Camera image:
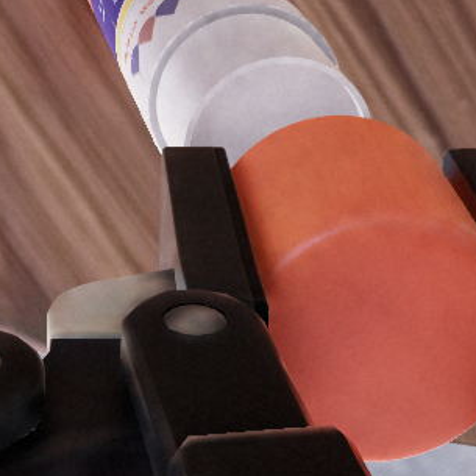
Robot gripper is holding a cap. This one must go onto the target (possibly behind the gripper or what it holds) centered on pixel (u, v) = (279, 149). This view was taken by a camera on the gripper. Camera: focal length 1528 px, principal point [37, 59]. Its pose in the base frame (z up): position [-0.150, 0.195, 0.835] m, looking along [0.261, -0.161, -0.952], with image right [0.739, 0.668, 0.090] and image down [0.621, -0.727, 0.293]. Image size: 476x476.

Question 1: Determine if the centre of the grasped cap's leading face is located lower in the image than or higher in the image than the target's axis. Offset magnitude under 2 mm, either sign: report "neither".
neither
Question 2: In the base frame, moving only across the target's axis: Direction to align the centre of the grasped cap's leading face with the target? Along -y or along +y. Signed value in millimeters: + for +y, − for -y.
0.6
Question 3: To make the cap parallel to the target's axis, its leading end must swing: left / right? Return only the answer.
left
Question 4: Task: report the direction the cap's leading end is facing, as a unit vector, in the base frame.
[0.04, 0.07, -1.00]
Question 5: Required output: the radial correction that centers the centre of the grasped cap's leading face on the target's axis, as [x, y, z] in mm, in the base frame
[-1.4, 0.6, 0.0]
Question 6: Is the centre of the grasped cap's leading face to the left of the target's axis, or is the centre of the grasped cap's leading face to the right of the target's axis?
right
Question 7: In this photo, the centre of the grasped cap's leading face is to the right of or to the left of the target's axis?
right
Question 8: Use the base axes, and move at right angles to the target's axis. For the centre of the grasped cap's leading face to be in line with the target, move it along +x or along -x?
-x
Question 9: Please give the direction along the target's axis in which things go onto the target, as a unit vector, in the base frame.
[0.00, 0.00, -1.00]
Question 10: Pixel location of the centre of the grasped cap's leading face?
[330, 229]
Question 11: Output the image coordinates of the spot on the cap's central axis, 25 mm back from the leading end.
[383, 342]
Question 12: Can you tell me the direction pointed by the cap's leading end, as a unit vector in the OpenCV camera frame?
[-0.01, -0.32, 0.95]
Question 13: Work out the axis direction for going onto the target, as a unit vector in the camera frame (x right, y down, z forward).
[-0.09, -0.29, 0.95]
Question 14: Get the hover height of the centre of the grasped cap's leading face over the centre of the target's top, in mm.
21.1 mm
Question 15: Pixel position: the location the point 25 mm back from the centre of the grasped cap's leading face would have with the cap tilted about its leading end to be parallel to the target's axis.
[403, 335]
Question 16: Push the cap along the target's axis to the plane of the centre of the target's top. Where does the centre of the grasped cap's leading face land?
[283, 160]
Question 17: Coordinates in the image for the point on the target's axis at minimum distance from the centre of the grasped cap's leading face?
[325, 217]
